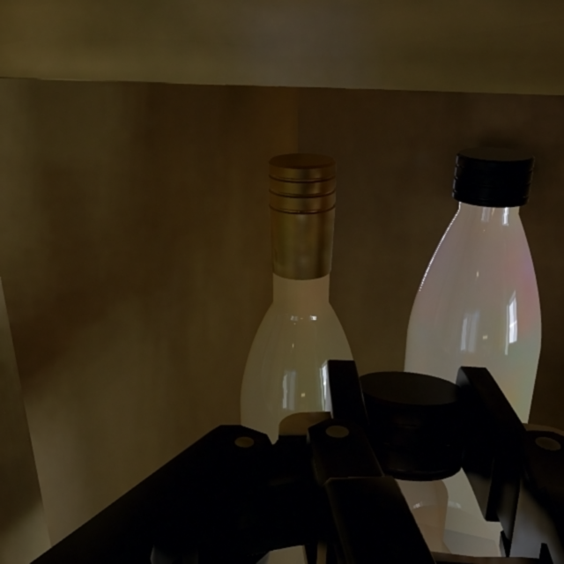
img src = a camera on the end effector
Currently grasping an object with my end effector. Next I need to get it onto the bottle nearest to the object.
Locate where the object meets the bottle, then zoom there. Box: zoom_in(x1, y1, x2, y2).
zoom_in(260, 354, 470, 564)
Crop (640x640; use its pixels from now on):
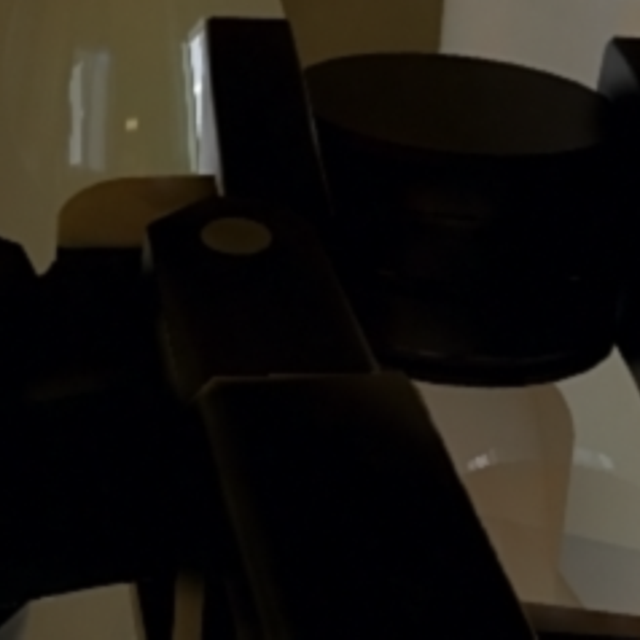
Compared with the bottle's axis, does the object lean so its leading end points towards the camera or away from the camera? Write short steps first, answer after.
If it were straight, the object would be seen about 53° from end-on
It's seen about 67° from end-on
Its rear end leans 67 - 53 = 14° away from the camera, so its leading end points towards the camera
Answer: Towards
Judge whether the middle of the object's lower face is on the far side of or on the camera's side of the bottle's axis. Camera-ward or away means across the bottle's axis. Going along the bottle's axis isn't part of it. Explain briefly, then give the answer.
Leading end at (438, 311), bottle at (421, 411)
Gap along the axis ≈ 5.7 mm
Pushed straight on, it lands at (433, 364)
Its miss has a component of 47.7 px away from the camera
Scale that way ≈ 7.68 px/mm
Offset = 47.7 / 7.68 = 6.2 mm
Answer: Far side
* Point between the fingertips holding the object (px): (437, 133)
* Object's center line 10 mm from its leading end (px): (446, 199)
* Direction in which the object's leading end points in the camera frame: [-0.04, 0.99, 0.14]
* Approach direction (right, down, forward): [0.00, 0.92, 0.38]
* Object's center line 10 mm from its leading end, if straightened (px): (446, 213)
